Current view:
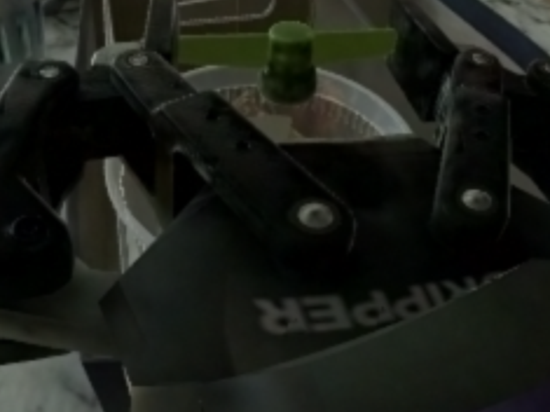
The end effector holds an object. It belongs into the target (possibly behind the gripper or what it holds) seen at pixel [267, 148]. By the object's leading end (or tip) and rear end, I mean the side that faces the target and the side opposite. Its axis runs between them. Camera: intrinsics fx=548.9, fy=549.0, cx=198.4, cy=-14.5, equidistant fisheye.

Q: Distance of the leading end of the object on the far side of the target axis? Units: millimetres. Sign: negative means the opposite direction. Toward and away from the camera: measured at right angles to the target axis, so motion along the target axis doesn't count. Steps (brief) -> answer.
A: Leading end at (286, 92), target at (267, 148)
Gap along the axis ≈ 34.6 mm
Pushed straight in, it lands at (277, 172)
Its miss has a component of 22.8 px towards the camera
Scale that way ≈ 1.95 px/mm
Offset = 22.8 / 1.95 = 11.7 mm
So: -11.7
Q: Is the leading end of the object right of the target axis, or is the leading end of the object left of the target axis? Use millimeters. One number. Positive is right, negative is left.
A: 4.5
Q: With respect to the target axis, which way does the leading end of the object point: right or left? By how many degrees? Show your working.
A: Leading end at (286, 92)
20 mm back along its center line: (291, 36)
If it were straight, that would be at (291, 35)
The difference has a component of 0.0 px left
At about 3.49 px/mm, that's 0.0 / 3.49 = 0.0 mm
Its rear end leans asin(0.0 / 20) = 0° that way
So: 0°
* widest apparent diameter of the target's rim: 303 px
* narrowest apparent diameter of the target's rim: 209 px
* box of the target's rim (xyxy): [114, 63, 416, 275]
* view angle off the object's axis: 53°
